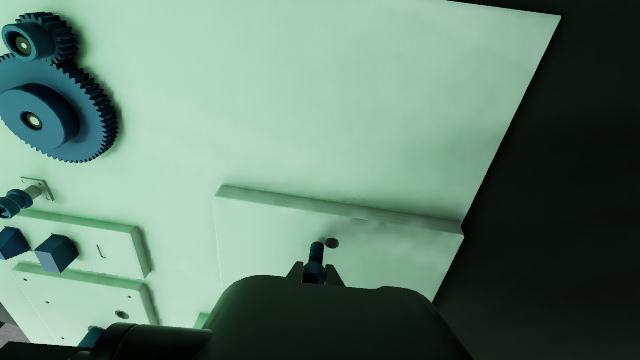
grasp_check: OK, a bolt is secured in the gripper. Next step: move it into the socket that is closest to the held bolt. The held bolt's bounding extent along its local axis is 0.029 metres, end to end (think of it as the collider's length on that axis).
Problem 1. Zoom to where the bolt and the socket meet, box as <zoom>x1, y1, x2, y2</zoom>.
<zoom>270, 190, 370, 290</zoom>
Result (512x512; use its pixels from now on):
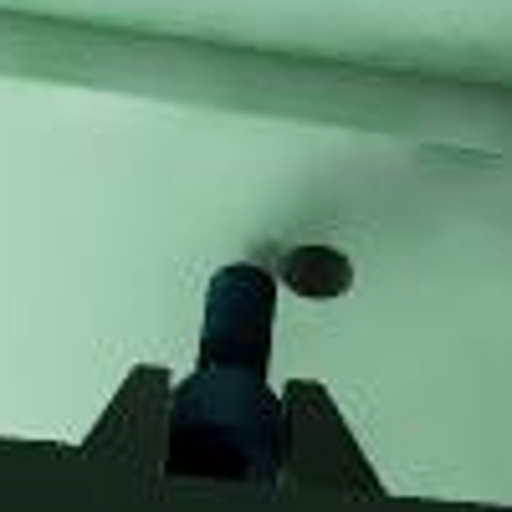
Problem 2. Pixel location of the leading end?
x=242, y=286
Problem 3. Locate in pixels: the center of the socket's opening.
x=317, y=273
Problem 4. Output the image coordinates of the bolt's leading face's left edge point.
x=208, y=281
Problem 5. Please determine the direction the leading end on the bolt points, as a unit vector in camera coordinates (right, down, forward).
[0.09, -0.48, 0.87]
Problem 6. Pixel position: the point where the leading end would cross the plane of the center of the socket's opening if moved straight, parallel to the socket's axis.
x=246, y=262
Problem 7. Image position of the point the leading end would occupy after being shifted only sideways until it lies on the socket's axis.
x=314, y=297
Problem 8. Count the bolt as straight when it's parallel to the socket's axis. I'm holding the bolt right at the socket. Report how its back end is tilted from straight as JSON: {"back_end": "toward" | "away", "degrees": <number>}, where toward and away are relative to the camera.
{"back_end": "toward", "degrees": 4}
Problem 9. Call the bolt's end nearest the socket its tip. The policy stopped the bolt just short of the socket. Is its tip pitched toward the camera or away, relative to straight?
Its tip is pitched away from the camera.
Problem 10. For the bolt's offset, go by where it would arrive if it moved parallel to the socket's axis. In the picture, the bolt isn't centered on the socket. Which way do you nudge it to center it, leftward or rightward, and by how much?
Rightward, 9 mm
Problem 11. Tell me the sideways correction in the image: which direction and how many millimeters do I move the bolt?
Right, 9 mm
